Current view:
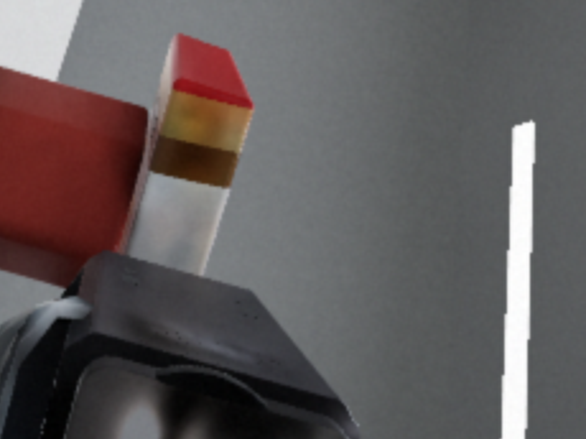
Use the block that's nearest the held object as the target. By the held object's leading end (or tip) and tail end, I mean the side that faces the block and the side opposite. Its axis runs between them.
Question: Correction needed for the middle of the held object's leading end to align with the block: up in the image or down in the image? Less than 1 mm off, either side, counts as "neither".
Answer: neither
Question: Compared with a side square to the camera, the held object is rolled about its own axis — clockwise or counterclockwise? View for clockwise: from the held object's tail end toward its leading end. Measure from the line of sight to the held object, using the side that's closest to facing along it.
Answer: counterclockwise
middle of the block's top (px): [126, 198]
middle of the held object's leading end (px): [130, 200]
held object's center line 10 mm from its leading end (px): [170, 212]
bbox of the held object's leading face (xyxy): [76, 27, 173, 415]
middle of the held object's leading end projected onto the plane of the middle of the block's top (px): [125, 199]
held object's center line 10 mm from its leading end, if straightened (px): [170, 212]
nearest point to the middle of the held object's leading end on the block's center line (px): [131, 200]
